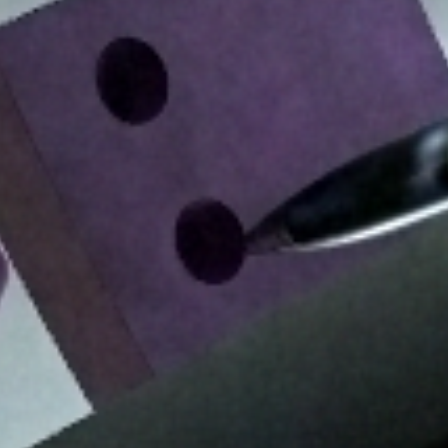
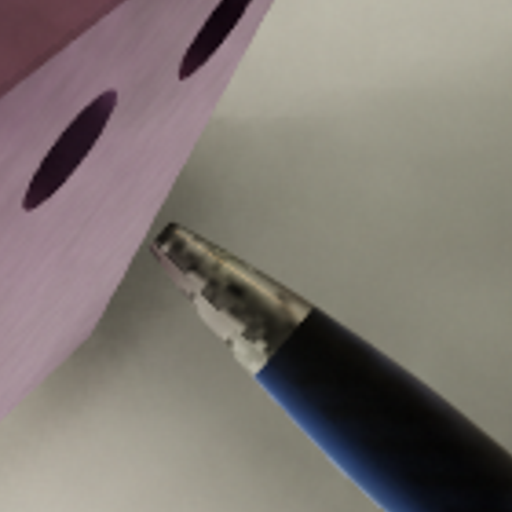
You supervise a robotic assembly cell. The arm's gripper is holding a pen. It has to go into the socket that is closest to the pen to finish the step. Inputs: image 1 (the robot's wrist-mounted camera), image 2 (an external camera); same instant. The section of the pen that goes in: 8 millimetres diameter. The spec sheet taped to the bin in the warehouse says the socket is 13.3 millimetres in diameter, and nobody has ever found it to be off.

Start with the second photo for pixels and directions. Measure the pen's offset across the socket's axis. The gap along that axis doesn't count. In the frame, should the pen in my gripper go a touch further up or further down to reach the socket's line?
up

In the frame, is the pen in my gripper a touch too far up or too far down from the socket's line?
down

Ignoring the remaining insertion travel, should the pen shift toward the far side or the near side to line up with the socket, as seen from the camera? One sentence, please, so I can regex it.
It should shift toward the far side.

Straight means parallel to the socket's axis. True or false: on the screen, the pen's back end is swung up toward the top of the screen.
False

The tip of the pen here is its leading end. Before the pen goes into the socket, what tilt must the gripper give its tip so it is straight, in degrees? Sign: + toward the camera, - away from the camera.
-6°
